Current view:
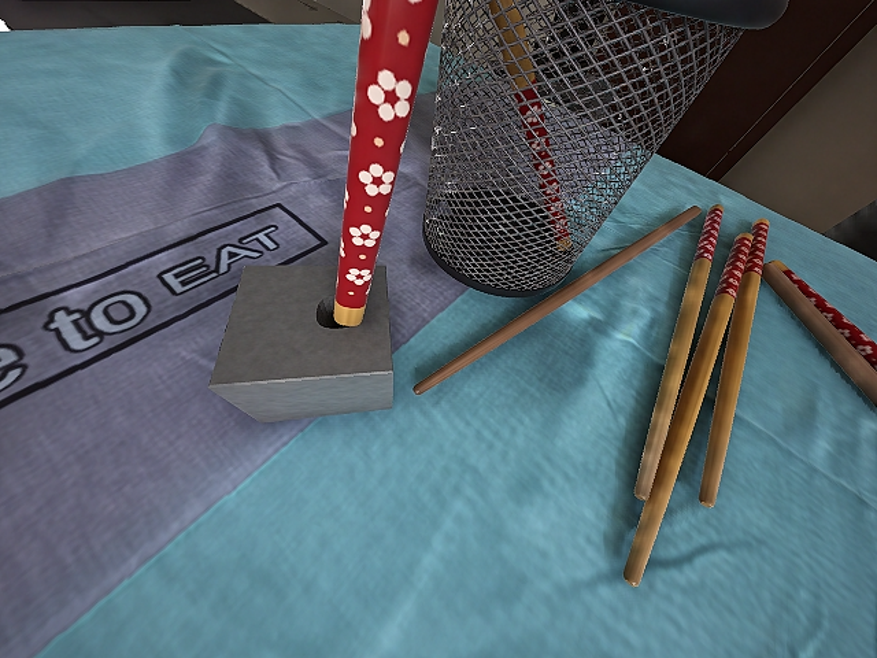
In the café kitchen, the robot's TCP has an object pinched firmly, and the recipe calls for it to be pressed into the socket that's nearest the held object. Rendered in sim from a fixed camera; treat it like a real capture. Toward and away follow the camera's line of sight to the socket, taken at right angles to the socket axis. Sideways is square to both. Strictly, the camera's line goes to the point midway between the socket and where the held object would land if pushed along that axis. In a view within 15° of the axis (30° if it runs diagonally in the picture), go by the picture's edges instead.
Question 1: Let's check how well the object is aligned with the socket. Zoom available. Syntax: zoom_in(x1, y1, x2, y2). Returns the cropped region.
zoom_in(290, 240, 430, 380)
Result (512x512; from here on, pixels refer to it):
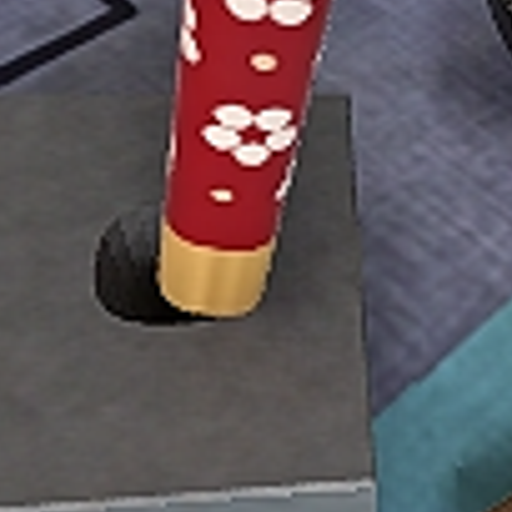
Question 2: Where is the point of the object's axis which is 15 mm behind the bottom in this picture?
[233, 149]
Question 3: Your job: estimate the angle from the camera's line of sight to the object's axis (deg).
35°
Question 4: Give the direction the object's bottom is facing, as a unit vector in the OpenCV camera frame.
[-0.35, 0.53, 0.77]
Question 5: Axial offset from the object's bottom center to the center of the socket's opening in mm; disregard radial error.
1 mm
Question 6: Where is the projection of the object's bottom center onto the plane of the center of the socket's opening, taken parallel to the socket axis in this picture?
[213, 291]
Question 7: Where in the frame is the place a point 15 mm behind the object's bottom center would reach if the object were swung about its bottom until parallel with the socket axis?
[182, 145]
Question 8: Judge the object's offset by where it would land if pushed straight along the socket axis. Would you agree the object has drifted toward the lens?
Yes
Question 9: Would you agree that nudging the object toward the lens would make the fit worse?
Yes
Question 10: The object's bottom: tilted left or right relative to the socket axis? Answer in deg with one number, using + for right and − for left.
-12
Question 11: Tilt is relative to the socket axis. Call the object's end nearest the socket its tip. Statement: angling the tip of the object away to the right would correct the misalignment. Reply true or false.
true
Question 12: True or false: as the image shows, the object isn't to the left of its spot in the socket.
True
